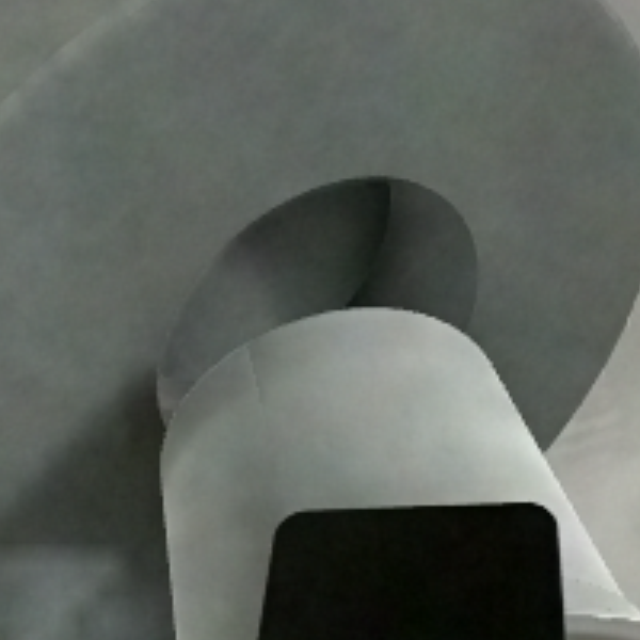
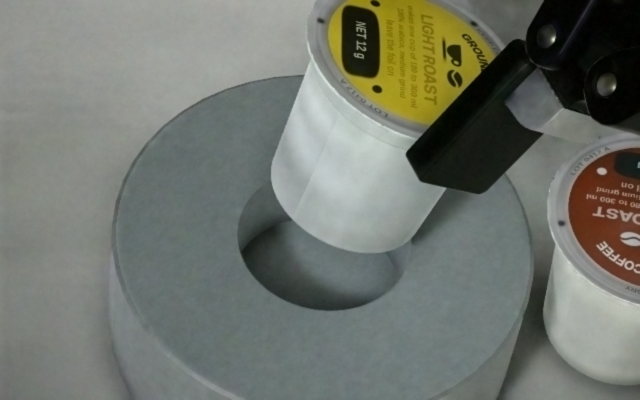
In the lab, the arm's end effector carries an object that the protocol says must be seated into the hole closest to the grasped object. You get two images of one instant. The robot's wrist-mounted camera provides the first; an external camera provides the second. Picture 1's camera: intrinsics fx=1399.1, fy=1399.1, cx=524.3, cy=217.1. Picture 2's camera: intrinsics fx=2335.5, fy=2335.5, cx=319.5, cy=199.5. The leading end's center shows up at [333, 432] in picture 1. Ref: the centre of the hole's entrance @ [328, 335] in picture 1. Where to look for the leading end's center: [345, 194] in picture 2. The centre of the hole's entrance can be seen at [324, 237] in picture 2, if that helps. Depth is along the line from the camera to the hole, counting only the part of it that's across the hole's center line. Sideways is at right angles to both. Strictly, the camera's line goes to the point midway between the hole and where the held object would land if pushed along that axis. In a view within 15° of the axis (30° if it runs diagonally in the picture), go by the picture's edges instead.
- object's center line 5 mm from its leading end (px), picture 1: [344, 466]
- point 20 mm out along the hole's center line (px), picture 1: [421, 440]
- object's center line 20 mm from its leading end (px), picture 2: [375, 135]
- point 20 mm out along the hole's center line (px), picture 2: [333, 186]
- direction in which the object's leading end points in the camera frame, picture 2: [-0.34, 0.66, 0.67]
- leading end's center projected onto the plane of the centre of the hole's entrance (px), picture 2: [340, 219]
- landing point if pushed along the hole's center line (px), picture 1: [290, 379]

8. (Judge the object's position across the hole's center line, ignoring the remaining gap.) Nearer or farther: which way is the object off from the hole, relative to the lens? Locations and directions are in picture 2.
Farther

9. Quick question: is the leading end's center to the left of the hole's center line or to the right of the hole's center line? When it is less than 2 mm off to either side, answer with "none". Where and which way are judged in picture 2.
right

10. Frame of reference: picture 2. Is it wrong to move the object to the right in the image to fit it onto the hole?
Yes

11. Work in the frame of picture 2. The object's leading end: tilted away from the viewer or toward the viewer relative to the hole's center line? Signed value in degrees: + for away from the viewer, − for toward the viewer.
-10

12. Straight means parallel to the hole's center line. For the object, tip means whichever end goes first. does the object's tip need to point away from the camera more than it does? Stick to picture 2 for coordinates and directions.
yes

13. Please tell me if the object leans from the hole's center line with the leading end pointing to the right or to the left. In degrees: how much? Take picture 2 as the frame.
13° left

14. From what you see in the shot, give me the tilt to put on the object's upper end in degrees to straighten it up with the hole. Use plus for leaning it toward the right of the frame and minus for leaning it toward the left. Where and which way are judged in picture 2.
-13°
